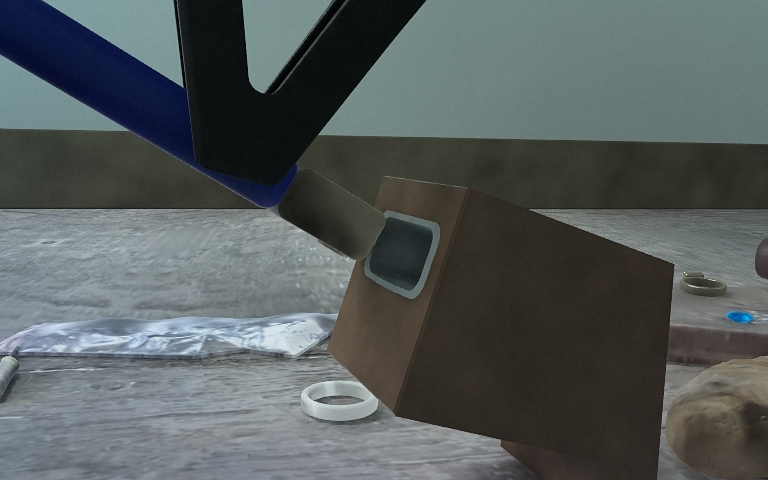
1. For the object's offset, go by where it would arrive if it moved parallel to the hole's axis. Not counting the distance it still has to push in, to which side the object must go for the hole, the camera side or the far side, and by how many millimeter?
To the camera side, 8.5 mm.
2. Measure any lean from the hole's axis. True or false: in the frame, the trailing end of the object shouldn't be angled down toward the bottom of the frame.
False
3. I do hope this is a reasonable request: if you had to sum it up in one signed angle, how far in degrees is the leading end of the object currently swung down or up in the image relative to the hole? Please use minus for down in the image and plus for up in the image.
-13°
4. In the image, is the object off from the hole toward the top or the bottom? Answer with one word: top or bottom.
top
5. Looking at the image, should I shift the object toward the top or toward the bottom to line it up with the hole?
Shift it toward the bottom of the image.
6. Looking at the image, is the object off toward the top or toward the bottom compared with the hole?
It's off toward the top of the image.
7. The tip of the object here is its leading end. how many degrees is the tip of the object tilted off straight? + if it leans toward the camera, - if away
+5°
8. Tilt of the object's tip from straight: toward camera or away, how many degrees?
Toward, 5°
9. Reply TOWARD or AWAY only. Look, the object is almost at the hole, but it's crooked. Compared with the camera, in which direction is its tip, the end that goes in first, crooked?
TOWARD
